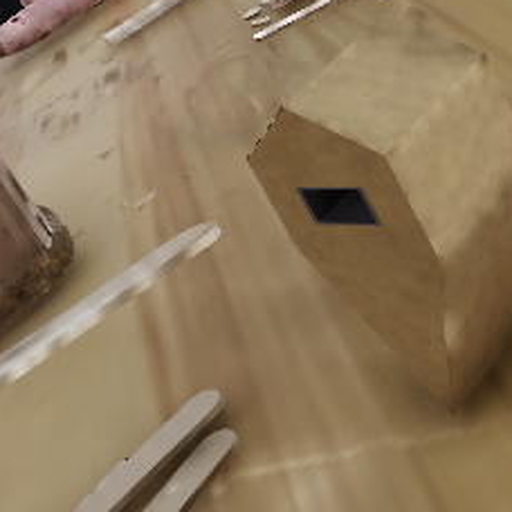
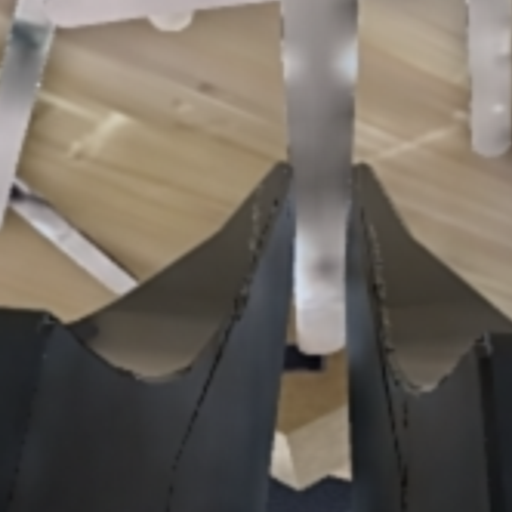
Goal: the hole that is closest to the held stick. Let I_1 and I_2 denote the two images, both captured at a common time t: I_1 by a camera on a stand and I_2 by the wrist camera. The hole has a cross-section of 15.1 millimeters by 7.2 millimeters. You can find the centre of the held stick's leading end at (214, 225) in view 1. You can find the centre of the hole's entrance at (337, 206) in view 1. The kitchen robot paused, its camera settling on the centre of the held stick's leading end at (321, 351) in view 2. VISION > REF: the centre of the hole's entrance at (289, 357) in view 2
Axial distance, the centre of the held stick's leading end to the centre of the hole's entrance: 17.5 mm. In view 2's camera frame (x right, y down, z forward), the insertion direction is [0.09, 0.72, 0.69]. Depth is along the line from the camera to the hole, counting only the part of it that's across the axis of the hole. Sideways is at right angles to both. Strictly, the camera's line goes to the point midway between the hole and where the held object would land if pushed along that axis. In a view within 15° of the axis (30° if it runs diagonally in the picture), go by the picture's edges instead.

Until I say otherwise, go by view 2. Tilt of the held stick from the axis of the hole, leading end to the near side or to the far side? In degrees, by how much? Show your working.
If it were straight, the held stick would be seen about 32° from end-on
It's seen about 25° from end-on
Its back end leans 32 - 25 = 7° to the near side, so its leading end points to the far side
Answer: Far side, 7 degrees
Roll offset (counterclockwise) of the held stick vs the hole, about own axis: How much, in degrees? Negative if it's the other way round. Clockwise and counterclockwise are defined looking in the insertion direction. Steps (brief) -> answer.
Across its leading end, its midline runs from (304, 352) to (337, 349)
Matched to the hole, that would run from (304, 351) to (337, 351)
So it's rolled about 6° counterclockwise
Answer: 6
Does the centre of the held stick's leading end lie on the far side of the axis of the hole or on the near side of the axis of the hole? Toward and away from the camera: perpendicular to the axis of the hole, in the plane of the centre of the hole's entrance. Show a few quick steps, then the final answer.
View 2: leading end at (321, 351), hole at (289, 357)
View 1: leading end at (214, 225), hole at (337, 206)
Let g be the gap along the axis, d the offset away from view 2's camera, and s the offset to the right in view 2
s ≈ 7.3 mm
In view 2 it looks 0.0 mm out along the axis: 0.53 g + 0.85 d - 0.03 s = 0.0
In view 1 it looks 16.6 mm out along the axis: 0.85 g + 0.17 d + 0.5 s = 16.6
Solving: g = 17.3 mm, d = -10.6 mm
Answer: Near side
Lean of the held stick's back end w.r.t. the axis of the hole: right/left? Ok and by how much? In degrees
Right, 3 degrees
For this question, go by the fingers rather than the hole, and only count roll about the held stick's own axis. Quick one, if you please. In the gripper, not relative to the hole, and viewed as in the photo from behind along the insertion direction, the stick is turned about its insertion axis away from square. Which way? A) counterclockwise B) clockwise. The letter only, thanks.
A
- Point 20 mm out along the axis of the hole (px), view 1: (264, 281)
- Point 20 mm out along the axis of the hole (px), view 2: (279, 310)
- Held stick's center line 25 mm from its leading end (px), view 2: (321, 296)
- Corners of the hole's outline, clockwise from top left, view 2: (258, 345), (321, 344), (320, 370), (256, 371)
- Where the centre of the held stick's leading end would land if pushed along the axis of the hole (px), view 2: (327, 390)
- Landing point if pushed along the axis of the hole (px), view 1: (279, 163)
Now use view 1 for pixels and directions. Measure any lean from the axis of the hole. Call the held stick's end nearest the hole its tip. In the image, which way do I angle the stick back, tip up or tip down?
Tip up
